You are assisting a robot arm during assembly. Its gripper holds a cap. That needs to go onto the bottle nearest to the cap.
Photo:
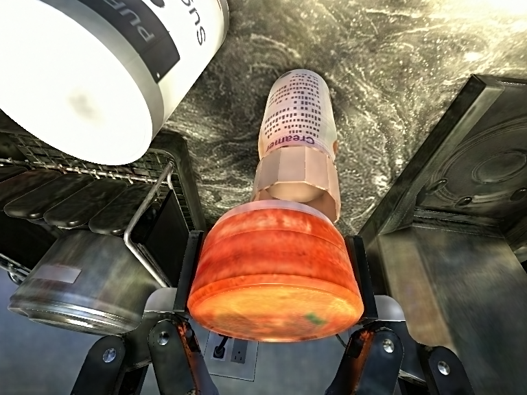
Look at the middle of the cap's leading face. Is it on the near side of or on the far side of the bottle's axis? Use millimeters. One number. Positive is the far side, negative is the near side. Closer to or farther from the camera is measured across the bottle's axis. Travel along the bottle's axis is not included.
-23

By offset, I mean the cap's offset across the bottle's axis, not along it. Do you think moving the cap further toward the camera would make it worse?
Yes

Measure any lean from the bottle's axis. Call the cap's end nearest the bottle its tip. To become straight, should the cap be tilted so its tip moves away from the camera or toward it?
It should be tilted so its tip moves toward the camera.

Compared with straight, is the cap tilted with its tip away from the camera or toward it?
It's tilted with its tip away from the camera.

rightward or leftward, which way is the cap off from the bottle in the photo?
leftward

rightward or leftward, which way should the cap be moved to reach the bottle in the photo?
rightward

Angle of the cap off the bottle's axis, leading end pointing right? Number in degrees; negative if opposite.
-6

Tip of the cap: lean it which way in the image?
Right
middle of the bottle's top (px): [293, 212]
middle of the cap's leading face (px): [273, 242]
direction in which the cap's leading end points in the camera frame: [0.03, -0.71, 0.71]

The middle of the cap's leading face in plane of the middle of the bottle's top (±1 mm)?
no
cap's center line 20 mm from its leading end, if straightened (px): [269, 279]
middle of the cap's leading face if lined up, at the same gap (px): [291, 263]
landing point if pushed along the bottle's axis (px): [279, 189]
